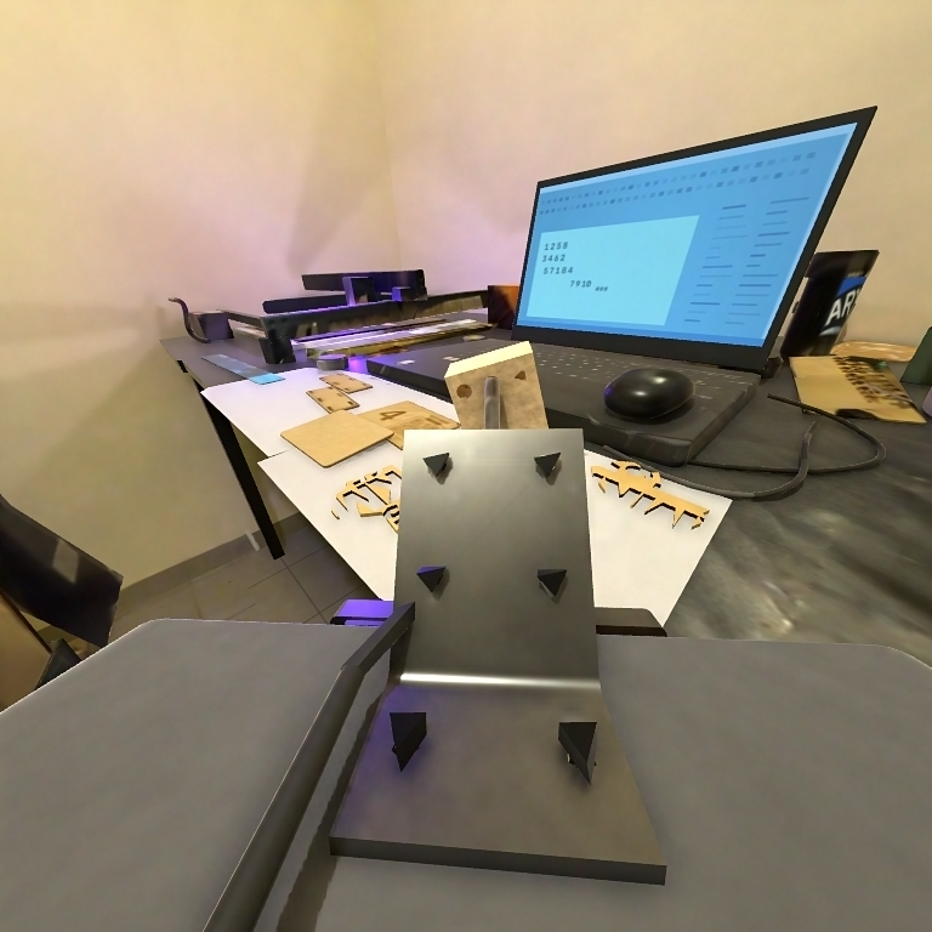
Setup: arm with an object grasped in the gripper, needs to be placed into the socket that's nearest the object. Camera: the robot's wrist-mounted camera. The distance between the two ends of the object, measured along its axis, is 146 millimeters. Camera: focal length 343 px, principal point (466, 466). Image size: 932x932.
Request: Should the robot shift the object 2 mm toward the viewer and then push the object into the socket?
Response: No. That move goes the wrong way. Tilt the object's tail end 29° toward the viewer, pivoting on its leading end. Move the object 2 mm away from the viewer. Then guide it straight in.
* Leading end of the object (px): (492, 382)
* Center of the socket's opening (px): (492, 383)
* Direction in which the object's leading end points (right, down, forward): [0.04, -0.86, 0.51]
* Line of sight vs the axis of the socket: 17°
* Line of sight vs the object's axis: 46°
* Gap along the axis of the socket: 3 mm
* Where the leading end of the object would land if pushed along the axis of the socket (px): (492, 380)
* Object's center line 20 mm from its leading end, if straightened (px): (491, 393)
